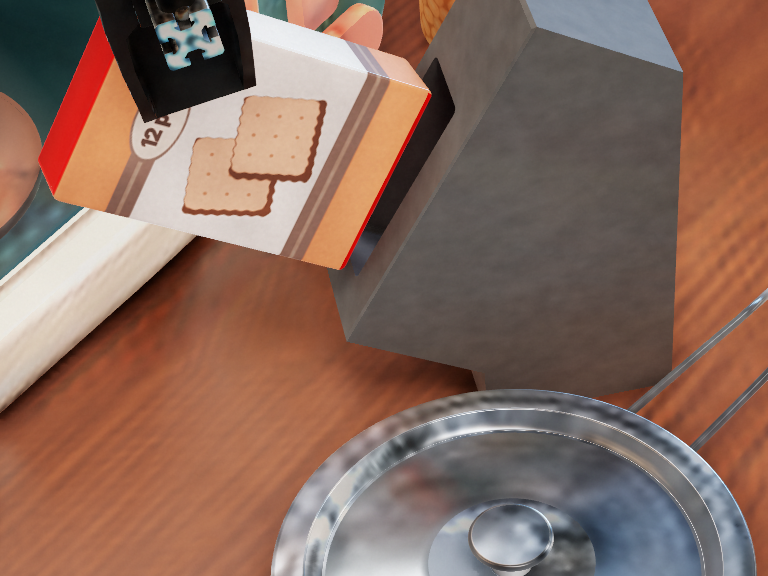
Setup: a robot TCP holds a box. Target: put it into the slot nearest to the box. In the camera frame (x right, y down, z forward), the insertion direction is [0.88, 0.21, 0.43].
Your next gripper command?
Swing the box's tail end 5 degrees farther from the camera, pivoting on its leading end. Roll it 11 degrees clockwise, as seen from its tail end. Then push it straight in.
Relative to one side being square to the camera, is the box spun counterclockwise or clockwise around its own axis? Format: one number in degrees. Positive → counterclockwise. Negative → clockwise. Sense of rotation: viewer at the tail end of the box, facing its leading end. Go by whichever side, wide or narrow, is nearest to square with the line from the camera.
-22
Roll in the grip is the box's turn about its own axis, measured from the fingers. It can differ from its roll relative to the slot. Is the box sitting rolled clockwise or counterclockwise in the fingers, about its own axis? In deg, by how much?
Counterclockwise, 9 degrees
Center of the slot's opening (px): (395, 168)
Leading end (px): (376, 166)
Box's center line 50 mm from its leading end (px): (181, 112)
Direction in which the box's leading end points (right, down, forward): [0.84, 0.21, 0.50]
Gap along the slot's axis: 4.8 mm
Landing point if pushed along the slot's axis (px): (395, 171)
